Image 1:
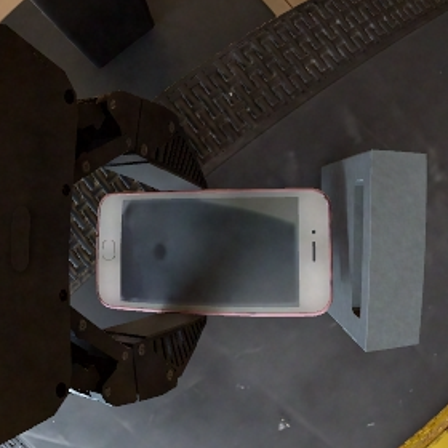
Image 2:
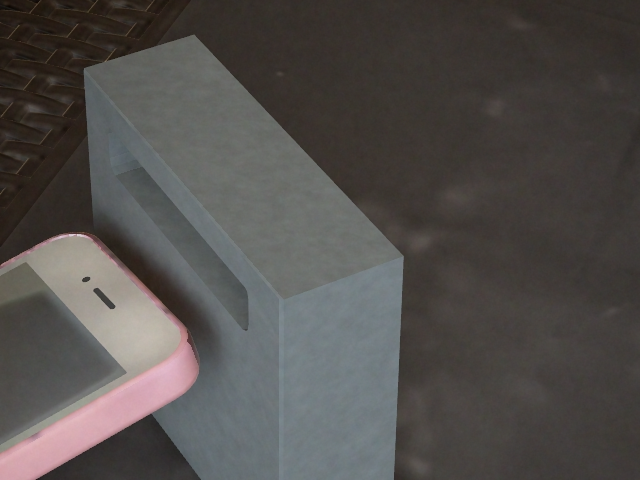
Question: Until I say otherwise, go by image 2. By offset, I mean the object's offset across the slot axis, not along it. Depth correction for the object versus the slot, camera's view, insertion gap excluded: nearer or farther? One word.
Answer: nearer
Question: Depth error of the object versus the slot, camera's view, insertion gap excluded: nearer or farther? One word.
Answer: farther
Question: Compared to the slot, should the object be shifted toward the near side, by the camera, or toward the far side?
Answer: Toward the near side, 7.6 mm.
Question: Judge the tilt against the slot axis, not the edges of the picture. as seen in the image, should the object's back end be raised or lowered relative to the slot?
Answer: it should be raised.
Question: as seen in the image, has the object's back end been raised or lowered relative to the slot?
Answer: it's been lowered.
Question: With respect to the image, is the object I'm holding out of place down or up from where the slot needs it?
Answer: down
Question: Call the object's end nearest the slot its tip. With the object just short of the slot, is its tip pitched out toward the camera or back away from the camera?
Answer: Out toward the camera
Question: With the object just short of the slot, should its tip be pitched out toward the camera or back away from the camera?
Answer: Back away from the camera
